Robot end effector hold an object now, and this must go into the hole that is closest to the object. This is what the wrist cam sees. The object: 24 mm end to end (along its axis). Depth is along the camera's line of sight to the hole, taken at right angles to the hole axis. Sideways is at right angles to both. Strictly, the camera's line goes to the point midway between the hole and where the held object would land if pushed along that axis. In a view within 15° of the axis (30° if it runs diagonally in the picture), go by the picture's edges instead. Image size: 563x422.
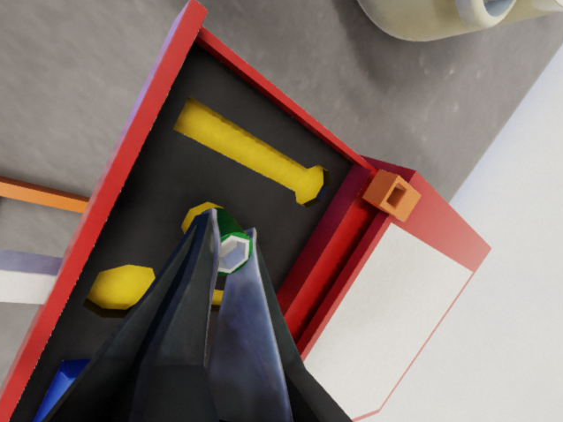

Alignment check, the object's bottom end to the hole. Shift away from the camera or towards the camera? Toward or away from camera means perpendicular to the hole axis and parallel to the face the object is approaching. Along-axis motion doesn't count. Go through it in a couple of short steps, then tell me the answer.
Leading end at (212, 226), hole at (205, 223)
Gap along the axis ≈ 8.1 mm
Pushed straight in, it lands at (207, 219)
Its miss has a component of 2.4 px towards the camera
Scale that way ≈ 1.53 px/mm
Offset = 2.4 / 1.53 = 1.6 mm
So: Away
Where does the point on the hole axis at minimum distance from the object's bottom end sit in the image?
(209, 231)
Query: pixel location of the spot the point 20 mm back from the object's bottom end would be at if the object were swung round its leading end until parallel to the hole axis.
(226, 248)
